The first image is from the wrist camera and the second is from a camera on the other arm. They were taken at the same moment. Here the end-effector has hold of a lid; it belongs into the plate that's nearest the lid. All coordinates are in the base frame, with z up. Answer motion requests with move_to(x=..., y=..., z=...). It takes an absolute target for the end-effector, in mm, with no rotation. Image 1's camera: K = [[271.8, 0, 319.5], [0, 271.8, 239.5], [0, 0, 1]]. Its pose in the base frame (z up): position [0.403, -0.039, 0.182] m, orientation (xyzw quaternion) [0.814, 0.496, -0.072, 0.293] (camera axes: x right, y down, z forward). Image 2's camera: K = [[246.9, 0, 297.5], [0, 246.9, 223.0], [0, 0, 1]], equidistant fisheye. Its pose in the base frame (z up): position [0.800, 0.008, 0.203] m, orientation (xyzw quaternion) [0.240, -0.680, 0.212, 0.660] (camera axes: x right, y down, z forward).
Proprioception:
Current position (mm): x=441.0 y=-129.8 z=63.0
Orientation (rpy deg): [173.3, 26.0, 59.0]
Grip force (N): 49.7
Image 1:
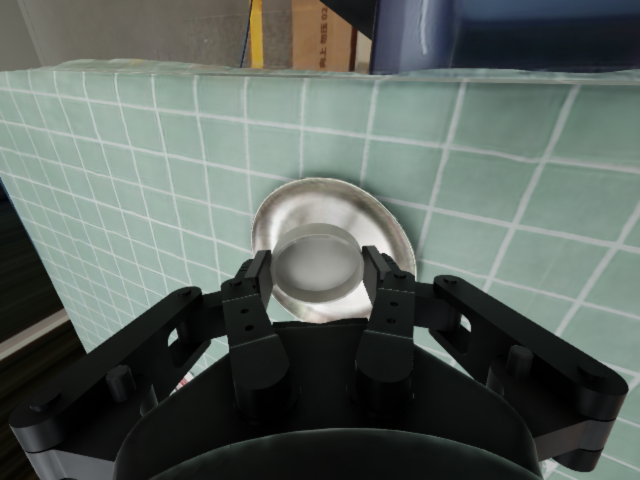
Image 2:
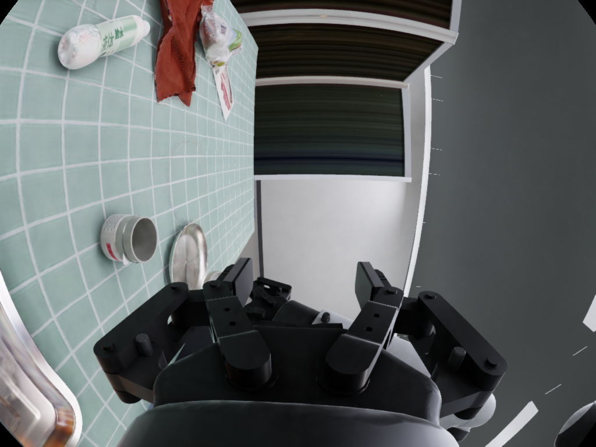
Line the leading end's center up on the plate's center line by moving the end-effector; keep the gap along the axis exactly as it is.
move_to(x=458.0, y=-158.0, z=63.0)
